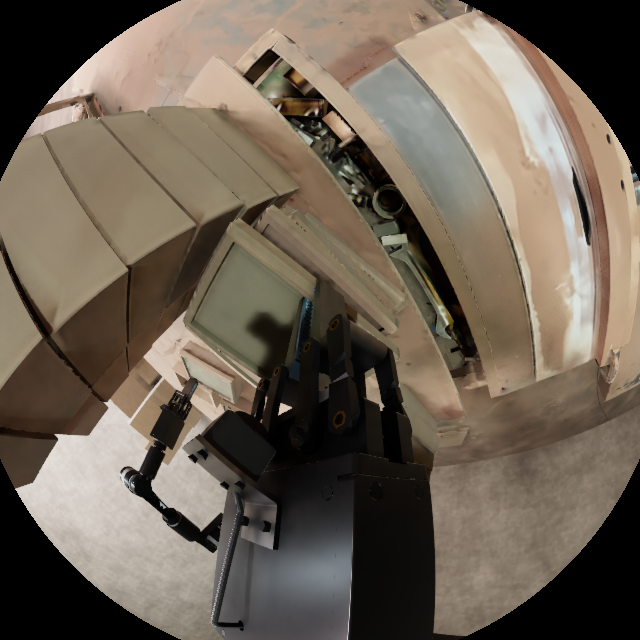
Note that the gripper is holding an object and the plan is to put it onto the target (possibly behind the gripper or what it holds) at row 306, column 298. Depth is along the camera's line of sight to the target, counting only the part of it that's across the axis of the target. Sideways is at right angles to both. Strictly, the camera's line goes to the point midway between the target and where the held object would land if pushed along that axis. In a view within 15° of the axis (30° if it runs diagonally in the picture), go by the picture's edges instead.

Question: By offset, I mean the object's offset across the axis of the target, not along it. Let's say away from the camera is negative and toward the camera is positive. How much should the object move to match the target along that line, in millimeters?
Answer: -5.6 mm

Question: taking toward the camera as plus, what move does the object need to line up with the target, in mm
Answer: -5.6 mm

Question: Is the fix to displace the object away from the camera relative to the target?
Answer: Yes

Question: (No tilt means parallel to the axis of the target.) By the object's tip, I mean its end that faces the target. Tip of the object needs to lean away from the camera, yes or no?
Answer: No

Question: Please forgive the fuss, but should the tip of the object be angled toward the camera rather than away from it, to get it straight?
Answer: Yes

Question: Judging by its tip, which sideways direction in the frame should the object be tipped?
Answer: Right

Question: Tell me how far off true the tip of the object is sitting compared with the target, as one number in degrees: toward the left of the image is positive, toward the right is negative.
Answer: 6°

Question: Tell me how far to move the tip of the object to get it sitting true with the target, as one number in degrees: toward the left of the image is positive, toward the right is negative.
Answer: -6°
